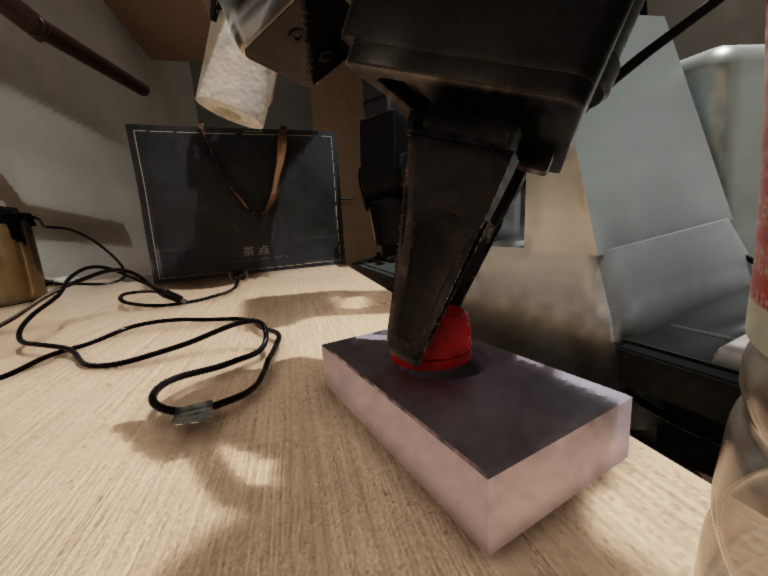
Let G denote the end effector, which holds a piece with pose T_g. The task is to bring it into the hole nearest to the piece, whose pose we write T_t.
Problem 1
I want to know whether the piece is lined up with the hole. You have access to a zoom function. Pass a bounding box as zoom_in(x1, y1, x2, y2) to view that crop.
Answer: zoom_in(310, 220, 520, 430)
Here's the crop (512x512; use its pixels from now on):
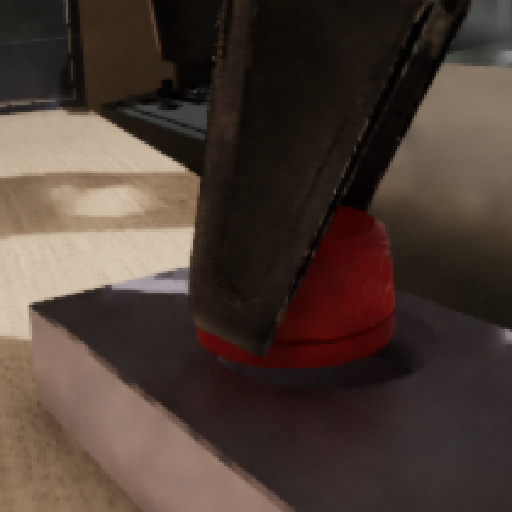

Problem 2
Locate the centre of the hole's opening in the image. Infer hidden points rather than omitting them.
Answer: (322, 338)

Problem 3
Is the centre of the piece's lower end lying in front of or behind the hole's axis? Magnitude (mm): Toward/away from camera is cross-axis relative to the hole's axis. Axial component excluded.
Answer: 4.0 mm in front

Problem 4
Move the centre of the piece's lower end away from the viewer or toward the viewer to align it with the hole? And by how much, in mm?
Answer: 4.0 mm away

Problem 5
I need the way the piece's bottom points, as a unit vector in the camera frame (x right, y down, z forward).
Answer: [0.07, 0.98, 0.19]

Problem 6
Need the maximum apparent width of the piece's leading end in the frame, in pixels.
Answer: 197

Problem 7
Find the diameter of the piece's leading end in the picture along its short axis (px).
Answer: 75

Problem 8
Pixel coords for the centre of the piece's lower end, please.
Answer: (293, 327)

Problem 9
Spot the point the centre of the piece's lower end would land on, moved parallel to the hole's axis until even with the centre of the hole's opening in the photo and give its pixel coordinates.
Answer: (294, 348)

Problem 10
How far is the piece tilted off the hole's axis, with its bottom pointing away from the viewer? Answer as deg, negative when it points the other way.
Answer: 0

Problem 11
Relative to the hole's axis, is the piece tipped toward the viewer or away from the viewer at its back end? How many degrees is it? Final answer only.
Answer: 0°

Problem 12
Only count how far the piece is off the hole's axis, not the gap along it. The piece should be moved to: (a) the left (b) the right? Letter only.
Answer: b

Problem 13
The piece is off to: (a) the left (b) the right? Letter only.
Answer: a

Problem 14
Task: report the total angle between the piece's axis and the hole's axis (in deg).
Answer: 0
